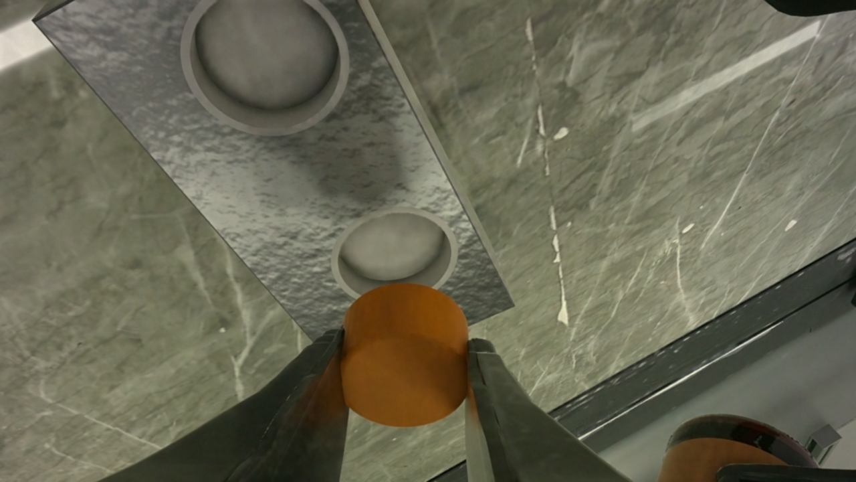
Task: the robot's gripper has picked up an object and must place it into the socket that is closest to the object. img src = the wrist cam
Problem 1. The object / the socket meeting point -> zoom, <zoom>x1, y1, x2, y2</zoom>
<zoom>190, 70, 580, 460</zoom>
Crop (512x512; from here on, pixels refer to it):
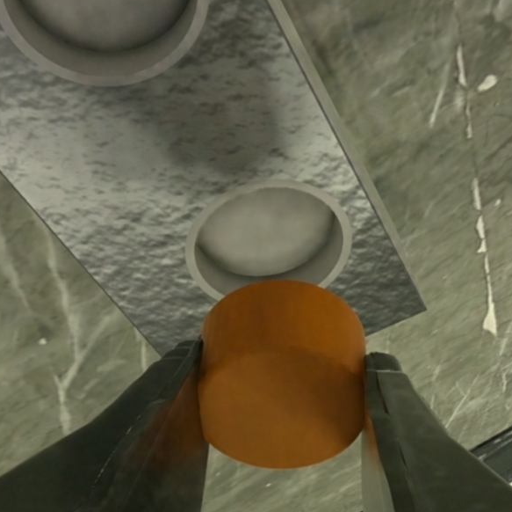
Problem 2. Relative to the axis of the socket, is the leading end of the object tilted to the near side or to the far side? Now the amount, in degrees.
5° to the far side
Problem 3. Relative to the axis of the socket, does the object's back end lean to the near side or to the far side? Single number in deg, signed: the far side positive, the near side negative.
-5
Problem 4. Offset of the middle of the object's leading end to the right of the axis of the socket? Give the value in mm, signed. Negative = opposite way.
-1.1
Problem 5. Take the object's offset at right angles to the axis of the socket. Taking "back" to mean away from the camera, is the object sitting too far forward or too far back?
too far forward
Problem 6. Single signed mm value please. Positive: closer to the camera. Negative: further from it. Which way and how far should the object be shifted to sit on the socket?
-7.8
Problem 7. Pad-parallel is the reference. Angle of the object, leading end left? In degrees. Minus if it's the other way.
1
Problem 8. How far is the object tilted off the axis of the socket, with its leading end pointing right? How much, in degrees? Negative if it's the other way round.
8
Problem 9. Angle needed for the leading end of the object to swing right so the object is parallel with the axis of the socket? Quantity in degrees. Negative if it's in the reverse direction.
-8
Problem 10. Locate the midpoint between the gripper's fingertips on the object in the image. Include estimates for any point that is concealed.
(278, 331)
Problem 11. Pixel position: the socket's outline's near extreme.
(258, 188)
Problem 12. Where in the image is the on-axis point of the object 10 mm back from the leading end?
(281, 387)
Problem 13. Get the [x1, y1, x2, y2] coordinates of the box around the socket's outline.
[194, 186, 342, 303]
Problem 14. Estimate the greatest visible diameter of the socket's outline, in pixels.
150
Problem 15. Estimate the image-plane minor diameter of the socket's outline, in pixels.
115
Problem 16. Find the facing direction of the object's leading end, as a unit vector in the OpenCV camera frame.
[-0.01, -0.56, 0.83]
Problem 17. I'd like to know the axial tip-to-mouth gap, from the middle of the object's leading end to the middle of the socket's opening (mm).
35.1
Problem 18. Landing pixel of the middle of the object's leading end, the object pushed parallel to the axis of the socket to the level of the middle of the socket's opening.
(258, 220)
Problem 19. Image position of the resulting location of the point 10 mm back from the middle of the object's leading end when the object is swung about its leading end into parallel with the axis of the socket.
(290, 390)
